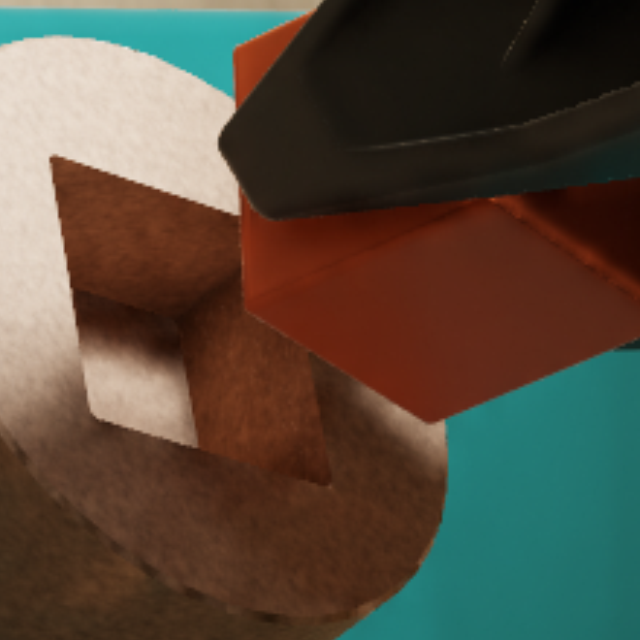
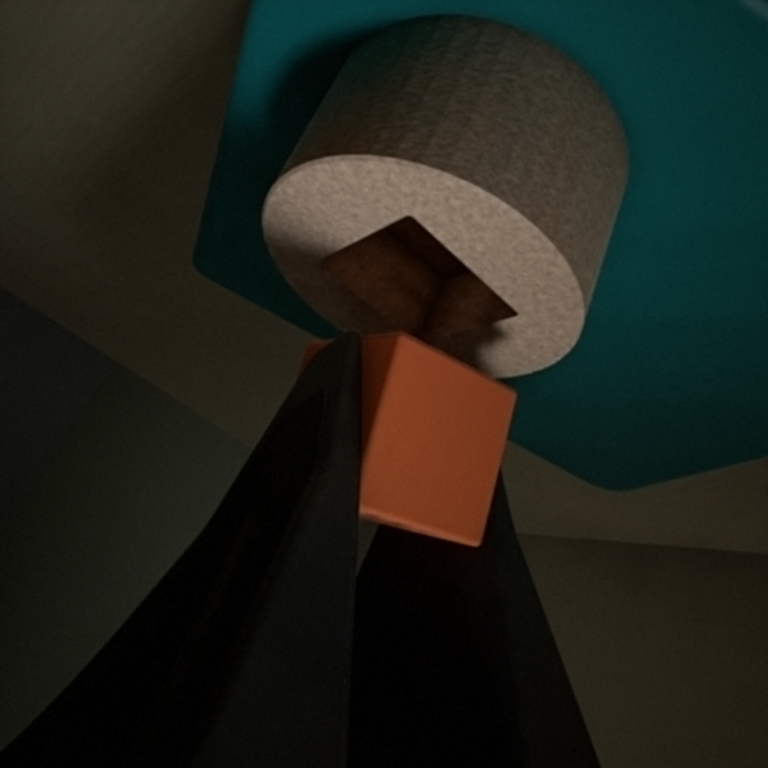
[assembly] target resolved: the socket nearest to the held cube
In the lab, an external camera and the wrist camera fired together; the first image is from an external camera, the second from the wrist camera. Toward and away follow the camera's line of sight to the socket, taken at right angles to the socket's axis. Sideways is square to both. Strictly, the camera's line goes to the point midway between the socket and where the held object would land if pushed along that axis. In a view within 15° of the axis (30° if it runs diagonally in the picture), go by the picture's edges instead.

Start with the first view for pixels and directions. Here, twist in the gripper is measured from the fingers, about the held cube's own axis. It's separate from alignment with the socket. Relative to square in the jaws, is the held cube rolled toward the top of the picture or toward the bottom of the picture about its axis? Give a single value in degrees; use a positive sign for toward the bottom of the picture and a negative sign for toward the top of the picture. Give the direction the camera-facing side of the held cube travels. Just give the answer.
0
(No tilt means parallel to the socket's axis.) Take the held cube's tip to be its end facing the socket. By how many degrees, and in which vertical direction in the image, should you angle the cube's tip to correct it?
13° down
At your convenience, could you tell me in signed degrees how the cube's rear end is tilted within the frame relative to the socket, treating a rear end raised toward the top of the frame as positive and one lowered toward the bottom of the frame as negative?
-13°
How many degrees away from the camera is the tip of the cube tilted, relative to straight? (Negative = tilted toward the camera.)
-5°
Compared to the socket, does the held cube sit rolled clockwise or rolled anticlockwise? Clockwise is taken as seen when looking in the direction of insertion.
clockwise
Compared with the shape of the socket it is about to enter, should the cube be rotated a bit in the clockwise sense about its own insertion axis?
No
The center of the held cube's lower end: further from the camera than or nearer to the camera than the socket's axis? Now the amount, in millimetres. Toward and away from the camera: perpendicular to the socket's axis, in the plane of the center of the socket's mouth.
4.8 mm further
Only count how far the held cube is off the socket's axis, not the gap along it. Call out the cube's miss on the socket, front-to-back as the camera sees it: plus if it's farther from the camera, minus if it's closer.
+4.8 mm
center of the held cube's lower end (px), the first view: (328, 238)
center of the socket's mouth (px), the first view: (190, 320)
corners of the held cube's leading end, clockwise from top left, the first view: (227, 45), (411, 168), (428, 430), (239, 312)
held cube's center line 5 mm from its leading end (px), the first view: (369, 220)
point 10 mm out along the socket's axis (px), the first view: (255, 268)
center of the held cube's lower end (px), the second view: (410, 364)
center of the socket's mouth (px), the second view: (414, 287)
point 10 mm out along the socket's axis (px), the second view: (396, 328)
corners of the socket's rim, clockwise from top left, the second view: (316, 261), (409, 213), (520, 315), (418, 343)
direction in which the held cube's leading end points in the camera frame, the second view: [0.27, -0.94, 0.21]
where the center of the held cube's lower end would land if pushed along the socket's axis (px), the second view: (437, 300)
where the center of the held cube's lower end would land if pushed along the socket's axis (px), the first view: (228, 319)
